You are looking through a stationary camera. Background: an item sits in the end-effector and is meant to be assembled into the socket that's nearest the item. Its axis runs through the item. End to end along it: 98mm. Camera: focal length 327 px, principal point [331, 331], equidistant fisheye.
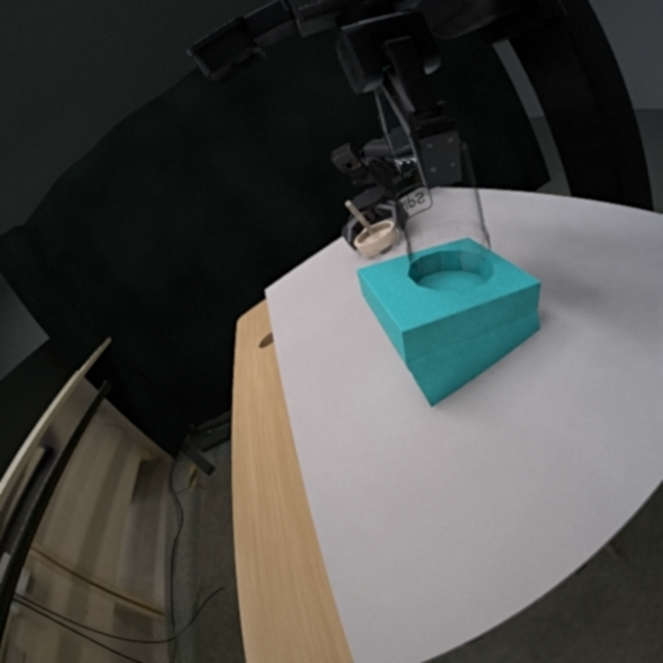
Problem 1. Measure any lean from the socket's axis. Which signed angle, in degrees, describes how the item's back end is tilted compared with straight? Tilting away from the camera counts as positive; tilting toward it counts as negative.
-3°
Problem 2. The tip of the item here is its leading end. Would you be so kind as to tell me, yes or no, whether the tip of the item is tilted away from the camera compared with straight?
Yes
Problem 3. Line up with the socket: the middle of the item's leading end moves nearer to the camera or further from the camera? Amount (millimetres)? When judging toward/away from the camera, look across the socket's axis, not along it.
nearer, 17.7 mm
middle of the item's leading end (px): [450, 253]
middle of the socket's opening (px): [451, 268]
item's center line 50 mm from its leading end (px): [437, 201]
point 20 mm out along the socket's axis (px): [449, 247]
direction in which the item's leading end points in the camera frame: [0.37, 0.75, 0.55]
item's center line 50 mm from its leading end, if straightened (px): [445, 200]
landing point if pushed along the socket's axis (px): [450, 259]
